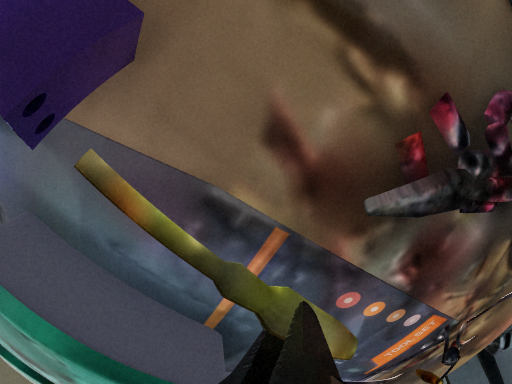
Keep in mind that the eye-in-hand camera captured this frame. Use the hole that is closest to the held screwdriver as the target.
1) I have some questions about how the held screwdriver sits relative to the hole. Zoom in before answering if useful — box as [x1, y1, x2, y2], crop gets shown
[10, 50, 190, 230]
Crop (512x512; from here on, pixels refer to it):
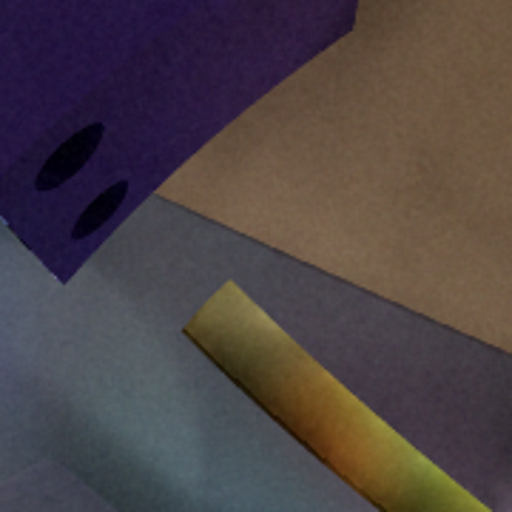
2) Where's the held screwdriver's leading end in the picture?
x=204, y=303
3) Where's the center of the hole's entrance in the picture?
x=70, y=157
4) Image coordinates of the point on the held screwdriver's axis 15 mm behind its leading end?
x=322, y=417
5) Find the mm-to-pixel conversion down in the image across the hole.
10.9
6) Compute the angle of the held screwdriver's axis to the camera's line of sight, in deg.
72
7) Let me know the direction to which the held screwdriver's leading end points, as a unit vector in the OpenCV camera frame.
[-0.69, -0.65, -0.31]
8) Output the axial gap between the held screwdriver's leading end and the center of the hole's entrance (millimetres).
20.4
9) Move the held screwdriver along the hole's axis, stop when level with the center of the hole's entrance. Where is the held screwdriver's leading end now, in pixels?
x=77, y=165
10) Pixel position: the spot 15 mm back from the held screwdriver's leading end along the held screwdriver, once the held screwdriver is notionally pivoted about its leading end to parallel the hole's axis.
x=322, y=416
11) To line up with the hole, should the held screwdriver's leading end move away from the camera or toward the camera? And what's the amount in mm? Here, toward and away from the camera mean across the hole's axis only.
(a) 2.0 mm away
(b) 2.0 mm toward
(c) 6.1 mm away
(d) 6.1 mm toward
b
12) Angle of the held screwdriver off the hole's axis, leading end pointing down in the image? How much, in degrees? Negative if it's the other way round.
0
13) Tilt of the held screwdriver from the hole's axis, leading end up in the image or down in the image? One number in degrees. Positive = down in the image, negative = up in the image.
0
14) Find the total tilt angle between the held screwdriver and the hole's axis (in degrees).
1
